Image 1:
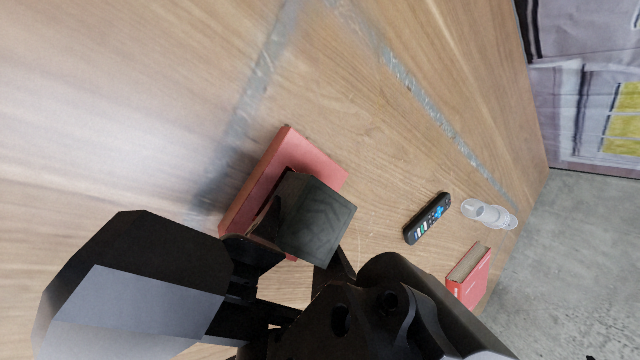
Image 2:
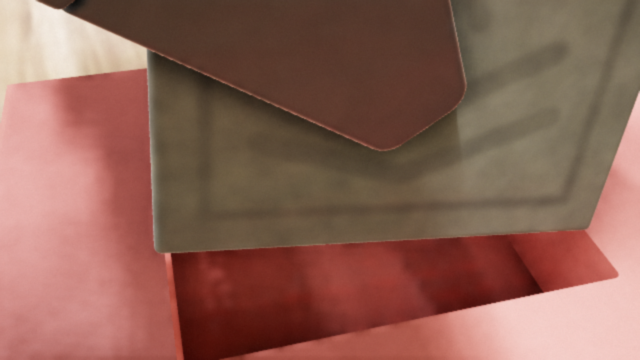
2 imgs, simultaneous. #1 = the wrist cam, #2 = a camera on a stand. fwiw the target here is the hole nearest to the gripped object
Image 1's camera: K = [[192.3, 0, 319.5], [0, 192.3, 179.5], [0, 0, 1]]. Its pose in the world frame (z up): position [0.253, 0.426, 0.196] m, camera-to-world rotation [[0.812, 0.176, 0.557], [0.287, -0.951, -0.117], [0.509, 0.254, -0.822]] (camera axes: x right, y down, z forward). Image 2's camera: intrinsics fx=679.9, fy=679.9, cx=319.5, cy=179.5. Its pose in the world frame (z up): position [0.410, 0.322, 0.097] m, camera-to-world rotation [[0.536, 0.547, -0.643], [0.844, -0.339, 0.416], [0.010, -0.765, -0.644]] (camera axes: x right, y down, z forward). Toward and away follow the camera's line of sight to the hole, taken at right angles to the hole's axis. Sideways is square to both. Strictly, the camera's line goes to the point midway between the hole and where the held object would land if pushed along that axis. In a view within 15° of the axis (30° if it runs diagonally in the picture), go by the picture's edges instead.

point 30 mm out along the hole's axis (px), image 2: [361, 7]
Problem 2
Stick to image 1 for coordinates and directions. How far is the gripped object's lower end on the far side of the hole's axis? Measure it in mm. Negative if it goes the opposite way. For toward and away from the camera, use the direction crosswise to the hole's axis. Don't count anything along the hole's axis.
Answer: 0
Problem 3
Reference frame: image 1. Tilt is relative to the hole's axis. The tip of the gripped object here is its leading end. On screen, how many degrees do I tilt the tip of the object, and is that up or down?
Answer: 5°, up
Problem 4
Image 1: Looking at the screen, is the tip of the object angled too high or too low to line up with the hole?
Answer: Too low
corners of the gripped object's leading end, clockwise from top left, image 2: [150, 73], [445, 74], [590, 232], [154, 257]
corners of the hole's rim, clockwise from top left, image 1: [286, 165], [326, 190], [297, 238], [251, 220]
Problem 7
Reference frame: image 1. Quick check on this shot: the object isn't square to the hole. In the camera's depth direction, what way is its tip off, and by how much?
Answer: Away from the camera, 9°
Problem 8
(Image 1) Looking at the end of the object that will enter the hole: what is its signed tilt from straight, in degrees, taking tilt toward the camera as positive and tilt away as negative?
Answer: -9°
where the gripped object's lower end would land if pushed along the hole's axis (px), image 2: [337, 180]
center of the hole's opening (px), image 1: [292, 204]
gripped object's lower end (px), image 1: [293, 208]
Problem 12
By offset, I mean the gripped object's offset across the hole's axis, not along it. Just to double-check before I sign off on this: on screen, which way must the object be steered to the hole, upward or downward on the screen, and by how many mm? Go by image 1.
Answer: Upward, 2 mm
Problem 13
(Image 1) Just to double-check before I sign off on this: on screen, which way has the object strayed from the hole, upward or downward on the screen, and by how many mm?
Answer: Downward, 2 mm
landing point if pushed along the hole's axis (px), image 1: [290, 206]
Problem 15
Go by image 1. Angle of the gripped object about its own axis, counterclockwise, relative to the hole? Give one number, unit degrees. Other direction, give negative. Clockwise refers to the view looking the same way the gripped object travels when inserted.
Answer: -2
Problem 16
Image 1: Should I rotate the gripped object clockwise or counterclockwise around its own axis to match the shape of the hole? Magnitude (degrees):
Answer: counterclockwise, 2°
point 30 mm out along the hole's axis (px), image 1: [305, 216]
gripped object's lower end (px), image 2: [339, 141]
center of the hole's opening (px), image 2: [352, 181]
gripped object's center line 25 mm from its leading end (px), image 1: [304, 215]
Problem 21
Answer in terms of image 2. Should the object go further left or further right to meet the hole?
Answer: right
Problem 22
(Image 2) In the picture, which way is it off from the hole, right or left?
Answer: left
